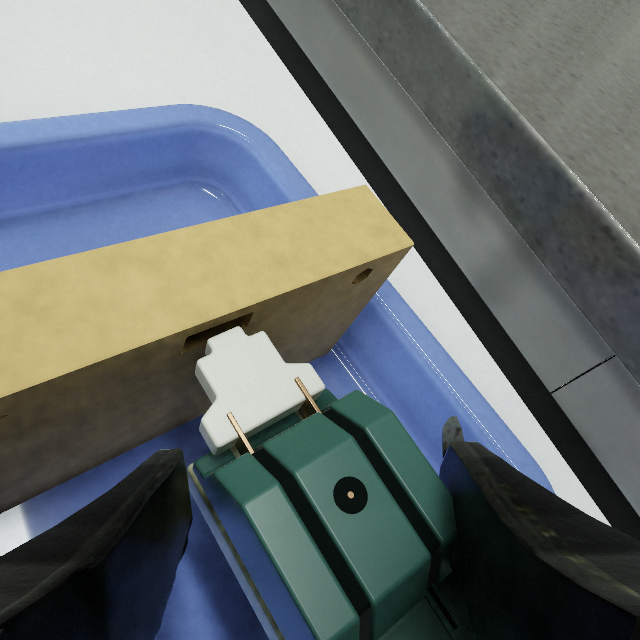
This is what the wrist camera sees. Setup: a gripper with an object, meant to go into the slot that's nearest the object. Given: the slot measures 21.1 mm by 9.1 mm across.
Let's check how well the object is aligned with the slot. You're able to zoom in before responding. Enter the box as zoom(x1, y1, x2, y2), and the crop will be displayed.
zoom(110, 220, 470, 580)
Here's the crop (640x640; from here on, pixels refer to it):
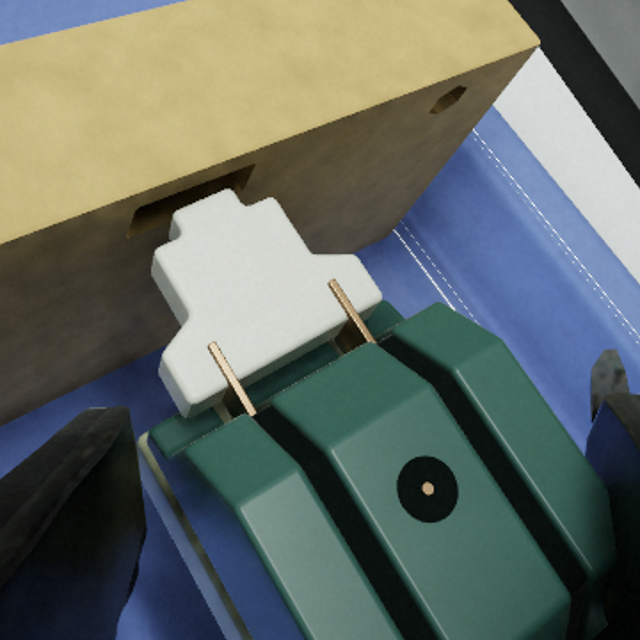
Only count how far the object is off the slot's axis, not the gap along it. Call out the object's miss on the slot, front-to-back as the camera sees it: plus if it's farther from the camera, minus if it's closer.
-3.3 mm
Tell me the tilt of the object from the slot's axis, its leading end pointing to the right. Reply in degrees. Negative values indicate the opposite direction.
1
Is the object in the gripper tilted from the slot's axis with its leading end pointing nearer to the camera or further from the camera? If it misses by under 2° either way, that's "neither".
neither
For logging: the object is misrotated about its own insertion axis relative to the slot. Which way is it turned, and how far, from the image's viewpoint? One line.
counterclockwise 7 degrees
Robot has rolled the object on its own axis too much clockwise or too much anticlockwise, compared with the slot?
anticlockwise
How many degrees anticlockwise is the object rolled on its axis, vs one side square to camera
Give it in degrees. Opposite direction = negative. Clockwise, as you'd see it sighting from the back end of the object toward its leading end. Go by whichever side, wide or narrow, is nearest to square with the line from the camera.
-20
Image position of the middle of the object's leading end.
(198, 210)
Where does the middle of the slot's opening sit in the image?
(192, 200)
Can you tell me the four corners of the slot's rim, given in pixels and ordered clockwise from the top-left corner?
(136, 208), (257, 162), (241, 192), (125, 239)
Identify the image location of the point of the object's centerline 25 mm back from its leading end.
(285, 352)
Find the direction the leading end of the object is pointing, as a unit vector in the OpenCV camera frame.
[-0.55, -0.79, 0.29]
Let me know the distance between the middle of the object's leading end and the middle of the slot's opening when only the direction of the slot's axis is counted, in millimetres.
3.2
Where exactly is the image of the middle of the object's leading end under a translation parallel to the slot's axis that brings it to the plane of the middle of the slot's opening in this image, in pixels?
(187, 193)
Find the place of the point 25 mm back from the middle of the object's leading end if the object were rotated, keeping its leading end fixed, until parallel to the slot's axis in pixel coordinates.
(287, 350)
